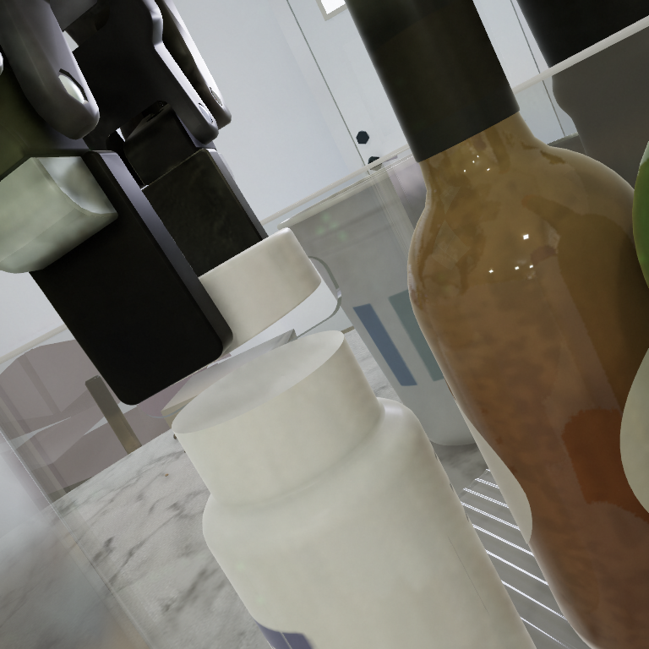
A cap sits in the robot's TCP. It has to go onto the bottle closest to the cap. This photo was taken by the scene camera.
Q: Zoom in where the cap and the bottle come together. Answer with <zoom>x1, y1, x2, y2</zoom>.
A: <zoom>40, 140, 400, 500</zoom>
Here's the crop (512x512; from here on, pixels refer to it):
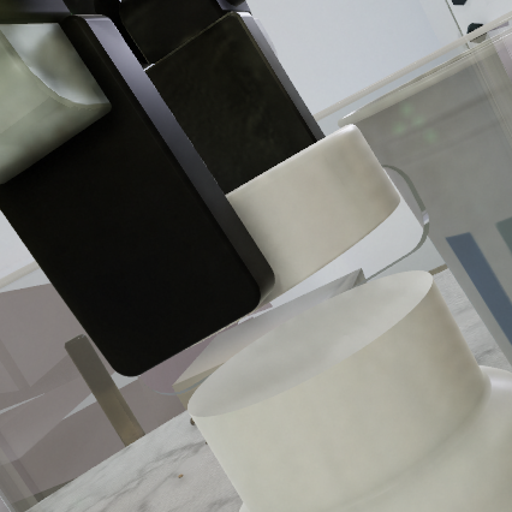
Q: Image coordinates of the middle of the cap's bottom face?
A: (265, 281)
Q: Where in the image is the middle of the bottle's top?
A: (310, 336)
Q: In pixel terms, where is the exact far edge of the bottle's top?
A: (296, 314)
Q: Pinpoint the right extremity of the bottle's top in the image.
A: (428, 269)
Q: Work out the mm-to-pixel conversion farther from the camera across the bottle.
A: 1.5
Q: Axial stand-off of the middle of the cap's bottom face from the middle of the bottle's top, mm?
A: 10.3 mm
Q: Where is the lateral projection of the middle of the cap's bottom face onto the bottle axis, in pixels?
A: (276, 277)
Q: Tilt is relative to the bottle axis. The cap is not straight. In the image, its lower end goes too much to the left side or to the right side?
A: right
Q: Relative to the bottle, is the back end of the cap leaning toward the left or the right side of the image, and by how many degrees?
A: Toward the left side, 2 degrees
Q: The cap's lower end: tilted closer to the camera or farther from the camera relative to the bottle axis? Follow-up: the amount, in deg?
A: closer, 1°
